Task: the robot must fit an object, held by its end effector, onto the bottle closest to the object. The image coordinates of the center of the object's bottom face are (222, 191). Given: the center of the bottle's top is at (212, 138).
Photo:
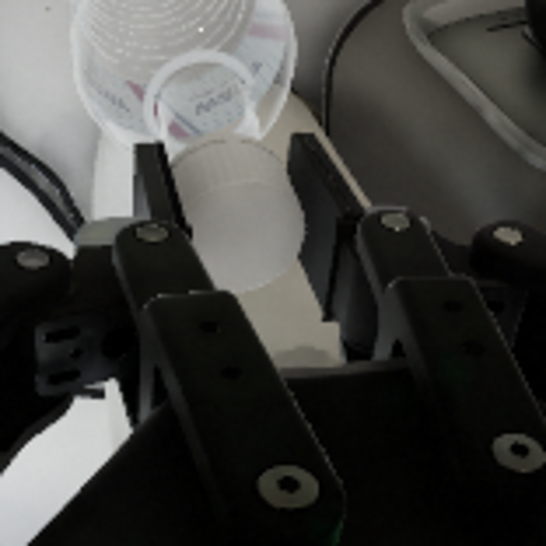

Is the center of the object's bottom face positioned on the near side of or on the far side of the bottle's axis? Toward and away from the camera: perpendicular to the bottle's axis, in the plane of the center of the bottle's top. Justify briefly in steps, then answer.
Leading end at (222, 191), bottle at (212, 138)
Gap along the axis ≈ 19.2 mm
Pushed straight on, it lands at (207, 146)
Its miss has a component of 6.0 px to the far side
Scale that way ≈ 3.74 px/mm
Offset = 6.0 / 3.74 = 1.6 mm
Answer: Far side
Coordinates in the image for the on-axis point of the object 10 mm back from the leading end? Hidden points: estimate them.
(231, 217)
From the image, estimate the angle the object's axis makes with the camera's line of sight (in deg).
34
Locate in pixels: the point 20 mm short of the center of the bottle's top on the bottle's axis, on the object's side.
(228, 184)
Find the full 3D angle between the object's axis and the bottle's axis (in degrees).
1
